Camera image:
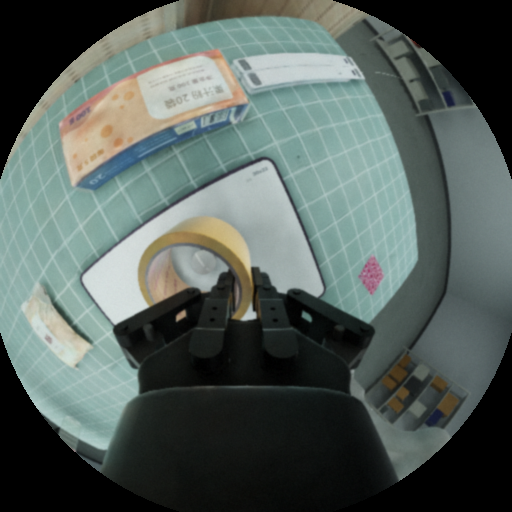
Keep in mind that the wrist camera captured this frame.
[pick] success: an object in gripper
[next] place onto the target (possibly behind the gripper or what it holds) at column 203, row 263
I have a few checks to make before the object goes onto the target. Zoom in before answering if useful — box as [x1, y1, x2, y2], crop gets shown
[90, 150, 250, 310]
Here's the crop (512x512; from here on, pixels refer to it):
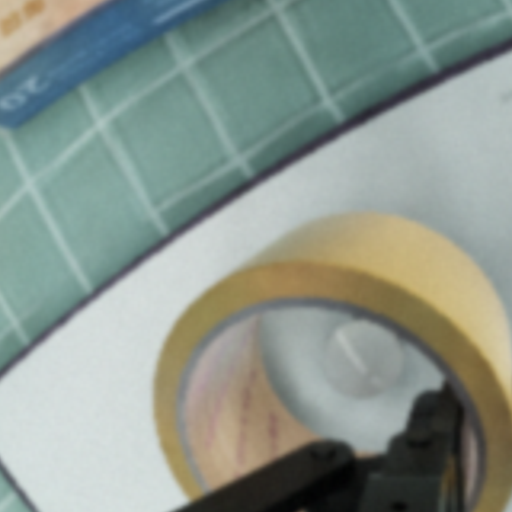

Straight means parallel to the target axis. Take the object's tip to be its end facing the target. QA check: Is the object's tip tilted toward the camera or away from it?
The tip is tilted 8° toward the camera.

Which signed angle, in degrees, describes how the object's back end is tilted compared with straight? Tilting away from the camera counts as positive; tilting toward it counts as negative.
+8°

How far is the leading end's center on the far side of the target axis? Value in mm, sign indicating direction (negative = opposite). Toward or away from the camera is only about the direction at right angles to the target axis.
-6.0

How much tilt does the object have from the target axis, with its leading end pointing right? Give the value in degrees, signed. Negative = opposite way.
15

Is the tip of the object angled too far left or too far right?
Too far right
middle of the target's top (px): [362, 362]
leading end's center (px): [366, 356]
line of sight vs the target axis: 16°
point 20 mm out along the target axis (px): [364, 379]

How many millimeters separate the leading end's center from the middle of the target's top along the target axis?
Can't tell exactly at this size: about 0 to 20 mm. A closer look would help.
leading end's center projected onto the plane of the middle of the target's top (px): [364, 345]
